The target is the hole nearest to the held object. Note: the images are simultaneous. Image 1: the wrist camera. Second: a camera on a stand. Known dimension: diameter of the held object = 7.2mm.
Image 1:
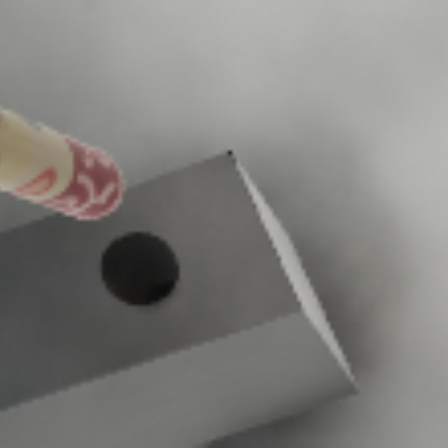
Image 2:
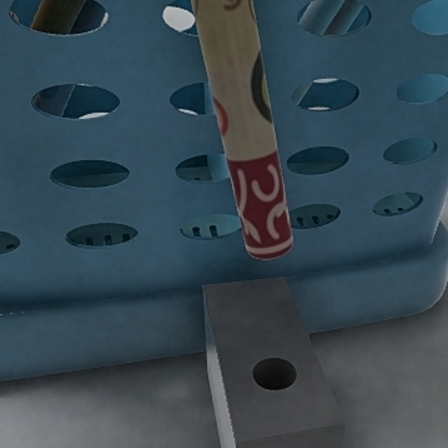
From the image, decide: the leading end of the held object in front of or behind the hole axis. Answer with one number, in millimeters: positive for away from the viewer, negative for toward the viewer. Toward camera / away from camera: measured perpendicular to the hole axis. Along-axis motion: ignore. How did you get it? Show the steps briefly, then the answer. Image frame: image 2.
Image 2: lower end at [271, 251], hole at [274, 373]
Image 1: lower end at [92, 185], hole at [139, 268]
Let g be the gap along the axis, d the offset away from image 2's camera, and s the offset to the right in image 2
s ≈ -1.6 mm
In image 2 it looks 18.5 mm out along the axis: 0.69 g + 0.72 d + 0.01 s = 18.5
In image 1 it looks 1.5 mm across the axis (right is positive): -0.86 d + 0.5 s = 1.5
Solving: g = 29.6 mm, d = -2.7 mm
Final answer: -2.7
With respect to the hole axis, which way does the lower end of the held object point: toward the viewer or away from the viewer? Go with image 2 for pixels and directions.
toward
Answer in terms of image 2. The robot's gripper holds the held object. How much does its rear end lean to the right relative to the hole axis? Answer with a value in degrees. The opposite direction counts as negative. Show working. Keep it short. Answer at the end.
Lower end at [271, 251]
30 mm back along its center line: [228, 36]
If it were straight, that would be at [279, 38]
The difference has a component of 52.1 px to the left
At about 8.3 px/mm, that's 52.1 / 8.3 = 6.3 mm
Its rear end leans asin(6.3 / 30) = 12° that way, so its lower end points to the right
Final answer: -12
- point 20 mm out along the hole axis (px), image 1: [89, 206]
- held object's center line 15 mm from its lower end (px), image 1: [39, 164]
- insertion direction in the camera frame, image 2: [-0.06, 0.79, 0.61]
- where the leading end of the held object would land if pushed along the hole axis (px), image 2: [265, 383]
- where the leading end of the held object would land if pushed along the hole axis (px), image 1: [166, 280]
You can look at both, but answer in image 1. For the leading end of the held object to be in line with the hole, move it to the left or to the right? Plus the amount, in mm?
2.5 mm left
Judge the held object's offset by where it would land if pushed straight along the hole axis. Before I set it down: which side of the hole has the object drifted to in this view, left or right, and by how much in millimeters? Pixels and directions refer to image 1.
Right, 2.5 millimeters
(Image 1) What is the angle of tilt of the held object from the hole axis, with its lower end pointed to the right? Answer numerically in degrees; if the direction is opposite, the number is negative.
+7
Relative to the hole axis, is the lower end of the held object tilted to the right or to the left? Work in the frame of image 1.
right
